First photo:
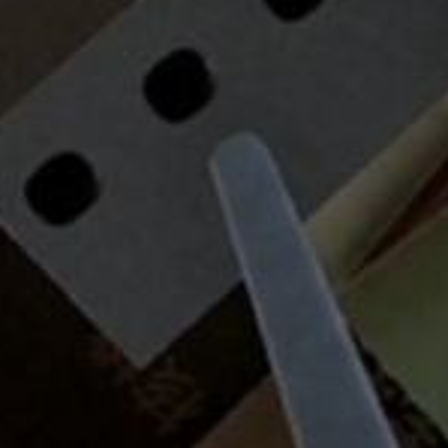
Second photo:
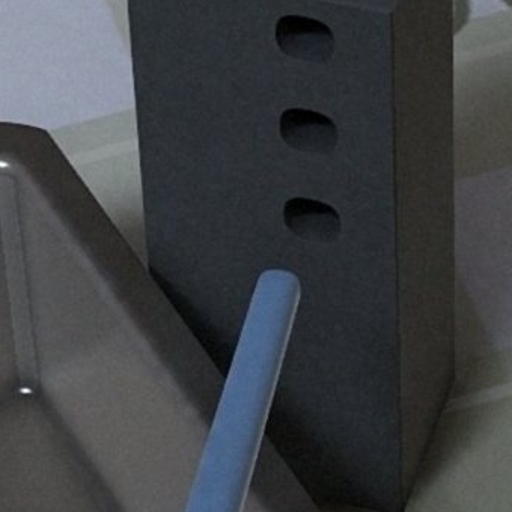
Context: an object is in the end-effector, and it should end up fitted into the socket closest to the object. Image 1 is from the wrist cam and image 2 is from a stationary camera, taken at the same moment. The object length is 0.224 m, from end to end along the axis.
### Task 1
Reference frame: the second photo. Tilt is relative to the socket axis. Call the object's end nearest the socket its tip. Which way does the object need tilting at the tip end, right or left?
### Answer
Right
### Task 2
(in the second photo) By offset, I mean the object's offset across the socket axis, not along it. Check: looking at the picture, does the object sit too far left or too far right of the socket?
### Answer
Too far right
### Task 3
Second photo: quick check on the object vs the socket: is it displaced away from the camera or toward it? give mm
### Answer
toward the camera, 2 mm
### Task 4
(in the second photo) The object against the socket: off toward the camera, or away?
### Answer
toward the camera
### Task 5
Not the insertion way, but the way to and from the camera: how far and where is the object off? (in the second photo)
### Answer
2 mm too close to the camera
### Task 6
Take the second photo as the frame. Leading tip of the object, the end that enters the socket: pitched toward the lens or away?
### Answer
Away
